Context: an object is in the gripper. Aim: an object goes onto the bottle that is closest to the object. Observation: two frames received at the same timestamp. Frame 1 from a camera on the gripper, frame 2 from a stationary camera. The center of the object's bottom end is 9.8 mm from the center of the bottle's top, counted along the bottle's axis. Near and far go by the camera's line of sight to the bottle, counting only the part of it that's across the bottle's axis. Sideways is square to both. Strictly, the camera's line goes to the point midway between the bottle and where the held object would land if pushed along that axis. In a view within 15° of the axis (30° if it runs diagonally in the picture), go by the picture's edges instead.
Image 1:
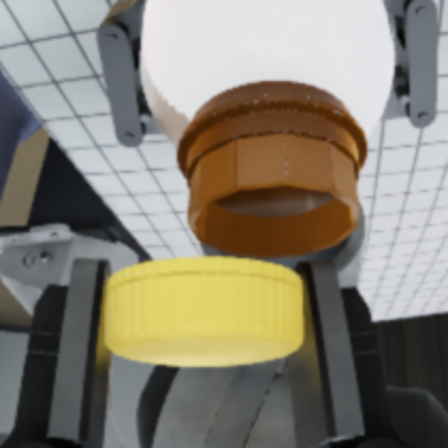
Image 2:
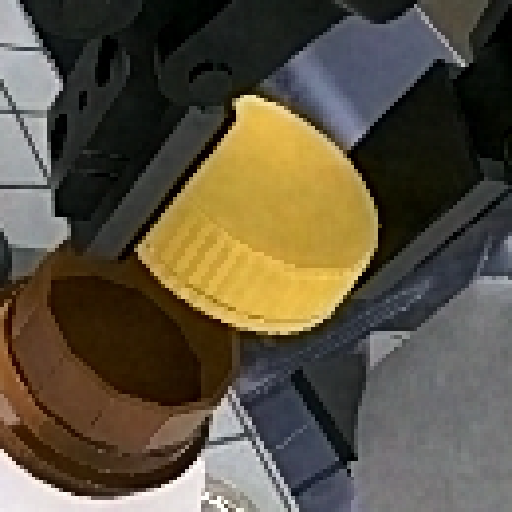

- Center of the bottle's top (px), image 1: (274, 226)
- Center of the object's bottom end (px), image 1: (204, 289)
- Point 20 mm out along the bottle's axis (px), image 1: (275, 325)
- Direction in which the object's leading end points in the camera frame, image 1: [0.03, -0.79, 0.61]
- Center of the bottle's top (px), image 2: (144, 316)
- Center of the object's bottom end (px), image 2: (231, 233)
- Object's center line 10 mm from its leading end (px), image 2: (261, 189)
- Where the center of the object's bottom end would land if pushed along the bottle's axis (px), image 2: (200, 271)
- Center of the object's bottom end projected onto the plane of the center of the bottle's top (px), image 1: (206, 245)

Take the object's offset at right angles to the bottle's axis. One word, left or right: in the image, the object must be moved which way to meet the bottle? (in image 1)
right

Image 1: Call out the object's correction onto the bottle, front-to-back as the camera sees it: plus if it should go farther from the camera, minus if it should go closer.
-9.9 mm

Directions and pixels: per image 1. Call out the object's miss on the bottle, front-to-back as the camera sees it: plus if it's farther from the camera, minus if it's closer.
+9.9 mm

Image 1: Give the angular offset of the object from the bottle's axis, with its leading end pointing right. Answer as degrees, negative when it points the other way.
-3

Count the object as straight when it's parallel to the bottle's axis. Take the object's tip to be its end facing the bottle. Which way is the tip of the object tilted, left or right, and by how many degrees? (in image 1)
Left, 3 degrees
